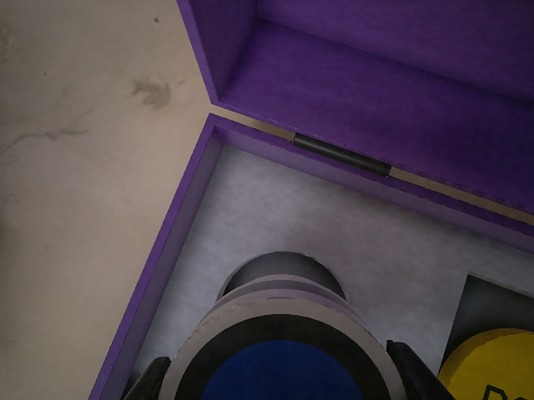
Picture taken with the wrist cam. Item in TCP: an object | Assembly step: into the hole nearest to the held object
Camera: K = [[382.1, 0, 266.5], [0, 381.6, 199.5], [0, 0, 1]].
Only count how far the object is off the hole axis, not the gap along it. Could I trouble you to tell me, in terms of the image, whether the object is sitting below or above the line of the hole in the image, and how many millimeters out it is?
Below, 4 mm
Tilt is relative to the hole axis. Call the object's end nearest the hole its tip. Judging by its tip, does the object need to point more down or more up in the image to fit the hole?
down
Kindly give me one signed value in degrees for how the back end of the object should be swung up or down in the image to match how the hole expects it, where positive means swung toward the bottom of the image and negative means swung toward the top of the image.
-8°
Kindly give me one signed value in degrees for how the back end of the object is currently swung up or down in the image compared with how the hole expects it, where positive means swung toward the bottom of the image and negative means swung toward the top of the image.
+8°
